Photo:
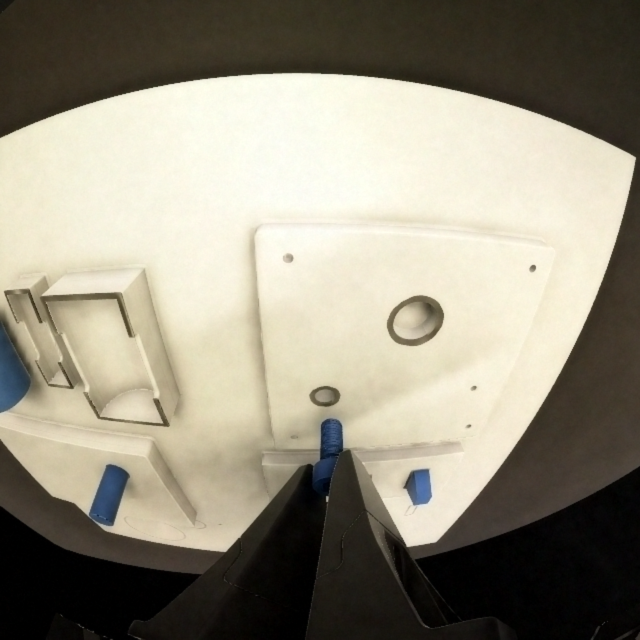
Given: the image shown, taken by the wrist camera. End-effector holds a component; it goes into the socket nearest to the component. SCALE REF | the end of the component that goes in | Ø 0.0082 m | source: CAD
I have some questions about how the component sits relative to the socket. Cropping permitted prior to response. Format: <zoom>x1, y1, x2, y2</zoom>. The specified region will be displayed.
<zoom>270, 370, 400, 500</zoom>
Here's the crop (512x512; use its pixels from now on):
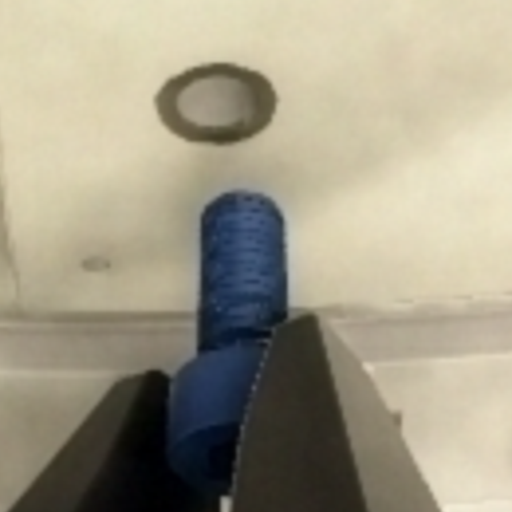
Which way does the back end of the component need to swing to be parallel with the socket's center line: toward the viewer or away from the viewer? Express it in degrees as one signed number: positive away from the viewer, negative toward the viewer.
4.6
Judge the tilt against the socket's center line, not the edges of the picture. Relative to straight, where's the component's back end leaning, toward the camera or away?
It's leaning toward the camera.
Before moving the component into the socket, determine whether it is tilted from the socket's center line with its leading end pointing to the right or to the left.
right
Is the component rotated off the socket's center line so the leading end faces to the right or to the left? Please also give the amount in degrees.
right, 3.4°
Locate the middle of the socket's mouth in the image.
[216, 105]
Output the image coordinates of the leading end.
[242, 219]
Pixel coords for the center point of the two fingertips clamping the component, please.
[251, 361]
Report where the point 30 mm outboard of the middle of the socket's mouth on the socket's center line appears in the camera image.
[235, 341]
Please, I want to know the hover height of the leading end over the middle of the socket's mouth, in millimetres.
15.8 mm
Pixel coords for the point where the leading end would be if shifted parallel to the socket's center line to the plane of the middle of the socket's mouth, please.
[232, 103]
